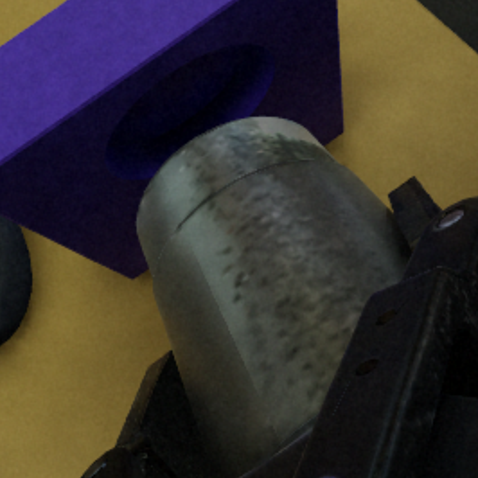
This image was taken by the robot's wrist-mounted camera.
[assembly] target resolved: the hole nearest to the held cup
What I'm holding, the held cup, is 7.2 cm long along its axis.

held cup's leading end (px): (228, 191)
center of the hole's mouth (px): (192, 116)
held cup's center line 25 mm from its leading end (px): (277, 269)
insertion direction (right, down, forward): [-0.55, -0.78, 0.30]
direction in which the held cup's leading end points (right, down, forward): [-0.43, -0.69, 0.58]
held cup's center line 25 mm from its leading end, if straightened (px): (287, 276)
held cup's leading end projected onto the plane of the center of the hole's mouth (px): (175, 117)
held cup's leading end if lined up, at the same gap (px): (244, 188)

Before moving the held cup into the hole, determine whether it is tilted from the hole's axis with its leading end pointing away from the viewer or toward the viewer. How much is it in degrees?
18° away

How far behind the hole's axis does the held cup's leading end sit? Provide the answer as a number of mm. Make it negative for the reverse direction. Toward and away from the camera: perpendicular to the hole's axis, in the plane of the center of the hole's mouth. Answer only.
-6

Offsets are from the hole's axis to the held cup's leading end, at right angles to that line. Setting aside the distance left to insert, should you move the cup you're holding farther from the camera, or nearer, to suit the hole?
Farther

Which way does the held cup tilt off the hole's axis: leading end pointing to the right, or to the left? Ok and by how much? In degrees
2° right
